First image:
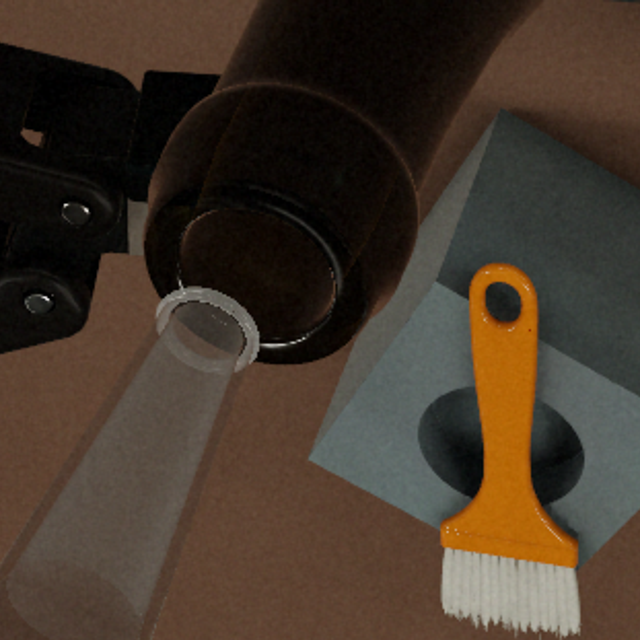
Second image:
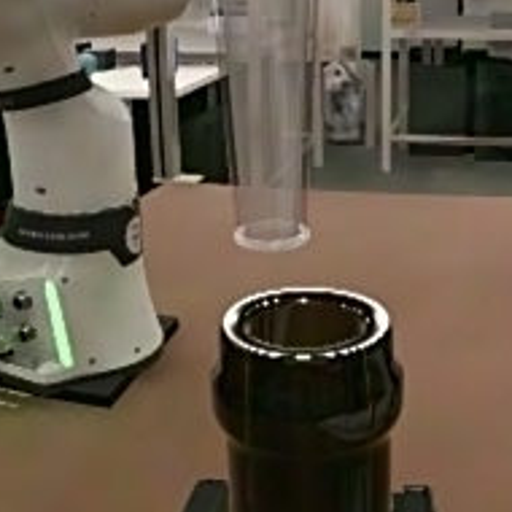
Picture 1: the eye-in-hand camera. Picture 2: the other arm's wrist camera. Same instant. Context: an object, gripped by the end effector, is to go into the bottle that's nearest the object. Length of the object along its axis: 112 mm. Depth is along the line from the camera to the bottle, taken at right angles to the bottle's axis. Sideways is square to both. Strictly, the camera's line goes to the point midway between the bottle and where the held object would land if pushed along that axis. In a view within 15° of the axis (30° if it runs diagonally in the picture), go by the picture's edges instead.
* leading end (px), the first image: (210, 326)
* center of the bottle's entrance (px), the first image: (253, 278)
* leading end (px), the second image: (272, 240)
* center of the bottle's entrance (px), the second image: (305, 320)
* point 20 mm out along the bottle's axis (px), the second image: (302, 205)
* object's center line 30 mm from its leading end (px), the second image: (266, 52)
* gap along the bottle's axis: 1.43 cm
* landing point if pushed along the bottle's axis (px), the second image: (275, 321)
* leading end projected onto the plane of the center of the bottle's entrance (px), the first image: (248, 246)

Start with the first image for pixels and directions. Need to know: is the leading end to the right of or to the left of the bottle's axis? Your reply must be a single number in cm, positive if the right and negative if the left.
-0.22

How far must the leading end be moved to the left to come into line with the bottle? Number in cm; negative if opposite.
-0.22

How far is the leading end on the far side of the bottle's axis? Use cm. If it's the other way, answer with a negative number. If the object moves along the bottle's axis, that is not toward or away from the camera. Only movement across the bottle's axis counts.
-0.44

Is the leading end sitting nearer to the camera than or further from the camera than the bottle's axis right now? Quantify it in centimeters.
nearer, 0.44 cm
